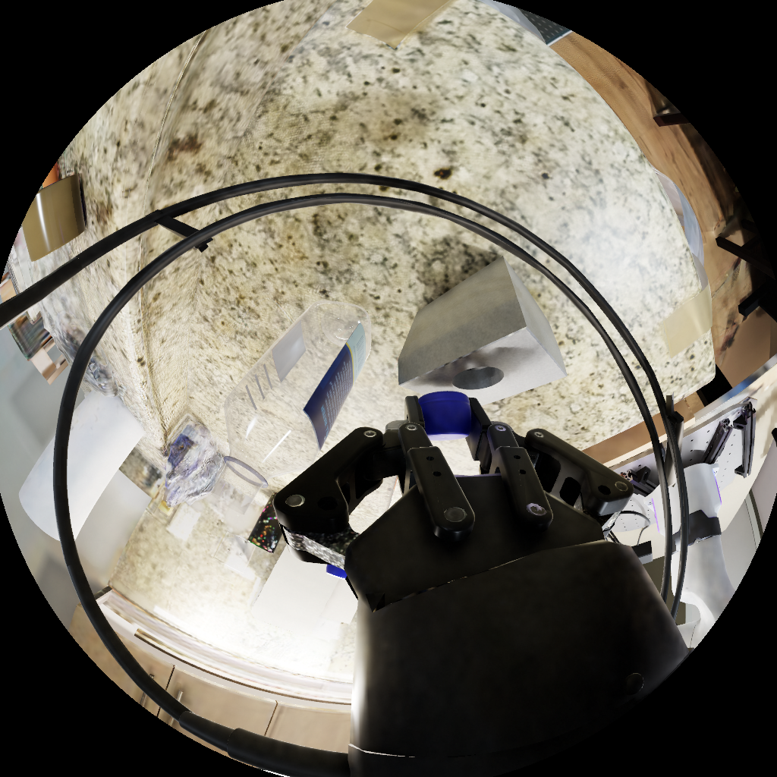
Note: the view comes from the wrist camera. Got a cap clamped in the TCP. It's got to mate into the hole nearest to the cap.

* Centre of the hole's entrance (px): (478, 379)
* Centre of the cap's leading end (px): (442, 397)
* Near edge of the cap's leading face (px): (440, 390)
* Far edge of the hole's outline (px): (477, 389)
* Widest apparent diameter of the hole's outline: 53 px
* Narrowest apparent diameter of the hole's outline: 22 px
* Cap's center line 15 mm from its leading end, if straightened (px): (444, 422)
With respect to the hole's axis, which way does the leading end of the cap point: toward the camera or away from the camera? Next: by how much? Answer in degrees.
4.7° toward
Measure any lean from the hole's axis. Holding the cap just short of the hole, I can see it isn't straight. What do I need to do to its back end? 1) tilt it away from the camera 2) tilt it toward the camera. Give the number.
2
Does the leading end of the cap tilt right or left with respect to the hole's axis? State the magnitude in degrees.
1.6° right
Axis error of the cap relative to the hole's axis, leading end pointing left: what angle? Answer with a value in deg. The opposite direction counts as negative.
-1.6
